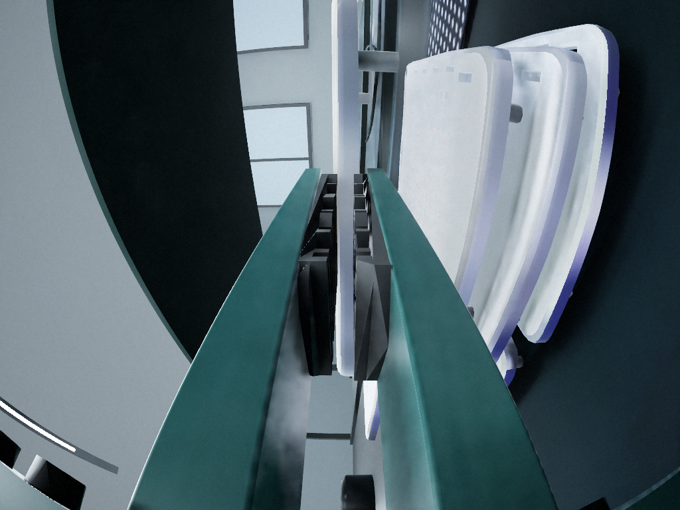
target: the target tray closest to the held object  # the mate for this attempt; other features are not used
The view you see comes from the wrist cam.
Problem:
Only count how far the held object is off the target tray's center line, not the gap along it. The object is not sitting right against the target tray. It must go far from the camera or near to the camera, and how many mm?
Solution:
Far from the camera, by 9.8 mm.
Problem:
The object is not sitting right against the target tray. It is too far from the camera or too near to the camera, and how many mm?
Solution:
Too near to the camera, by 9.8 mm.
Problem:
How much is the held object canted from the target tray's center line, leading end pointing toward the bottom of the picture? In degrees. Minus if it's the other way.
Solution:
-1
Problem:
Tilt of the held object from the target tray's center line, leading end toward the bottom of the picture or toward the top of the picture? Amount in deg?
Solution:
up, 1 degree
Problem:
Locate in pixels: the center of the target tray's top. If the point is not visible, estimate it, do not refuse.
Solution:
(421,180)
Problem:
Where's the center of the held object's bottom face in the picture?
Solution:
(378,180)
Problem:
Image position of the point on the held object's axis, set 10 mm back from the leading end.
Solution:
(354,180)
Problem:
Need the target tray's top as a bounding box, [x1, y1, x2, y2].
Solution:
[393, 42, 496, 370]
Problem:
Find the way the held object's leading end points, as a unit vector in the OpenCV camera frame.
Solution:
[1.00, -0.01, 0.00]
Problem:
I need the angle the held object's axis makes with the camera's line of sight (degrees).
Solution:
83 degrees
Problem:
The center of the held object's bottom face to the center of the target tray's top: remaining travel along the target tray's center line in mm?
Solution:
21.3 mm
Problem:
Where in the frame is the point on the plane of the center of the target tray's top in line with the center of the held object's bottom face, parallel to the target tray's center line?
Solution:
(427,181)
